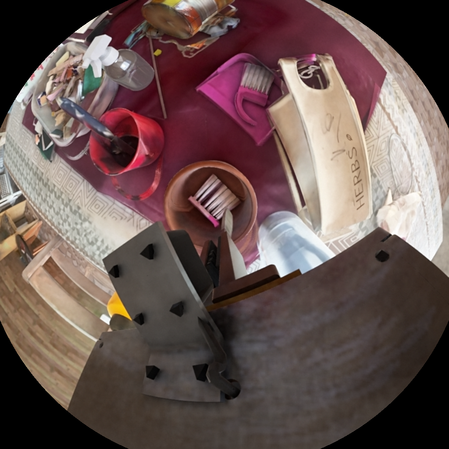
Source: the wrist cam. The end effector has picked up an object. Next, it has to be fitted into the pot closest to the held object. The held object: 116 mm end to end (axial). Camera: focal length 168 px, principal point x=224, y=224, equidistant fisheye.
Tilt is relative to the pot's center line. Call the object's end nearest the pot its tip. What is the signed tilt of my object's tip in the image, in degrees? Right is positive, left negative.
3°

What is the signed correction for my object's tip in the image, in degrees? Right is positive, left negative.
-3°

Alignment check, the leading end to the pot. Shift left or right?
left

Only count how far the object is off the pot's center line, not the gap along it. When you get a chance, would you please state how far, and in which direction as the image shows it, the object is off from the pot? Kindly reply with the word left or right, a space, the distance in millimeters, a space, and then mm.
right 26.3 mm
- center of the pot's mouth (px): x=208, y=210
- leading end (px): x=229, y=212
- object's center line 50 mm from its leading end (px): x=227, y=227
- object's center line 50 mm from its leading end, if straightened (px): x=229, y=229
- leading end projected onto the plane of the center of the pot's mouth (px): x=229, y=210
